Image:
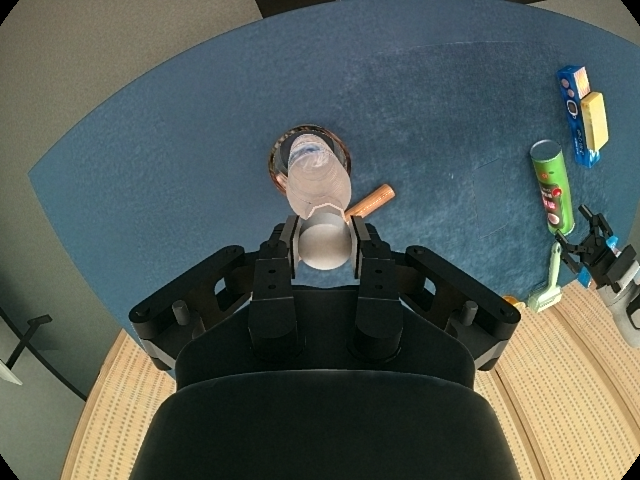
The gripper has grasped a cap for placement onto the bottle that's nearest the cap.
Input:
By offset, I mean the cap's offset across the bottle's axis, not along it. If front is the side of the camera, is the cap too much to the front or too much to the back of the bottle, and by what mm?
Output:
Too much to the back, 4.2 mm.
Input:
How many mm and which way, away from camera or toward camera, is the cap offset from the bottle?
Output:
4.2 mm away from the camera.
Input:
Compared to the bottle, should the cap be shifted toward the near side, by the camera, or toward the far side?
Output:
Toward the near side, 4.2 mm.
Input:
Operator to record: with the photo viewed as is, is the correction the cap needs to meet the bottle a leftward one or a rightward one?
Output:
Rightward
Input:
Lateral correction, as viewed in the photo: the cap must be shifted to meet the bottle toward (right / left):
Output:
Right
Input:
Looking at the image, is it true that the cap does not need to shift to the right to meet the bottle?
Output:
No
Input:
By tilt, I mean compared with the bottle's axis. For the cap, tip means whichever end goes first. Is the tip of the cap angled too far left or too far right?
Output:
Too far right
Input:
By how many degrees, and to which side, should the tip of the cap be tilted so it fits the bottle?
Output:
6° to the left
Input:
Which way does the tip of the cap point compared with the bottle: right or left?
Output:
Right
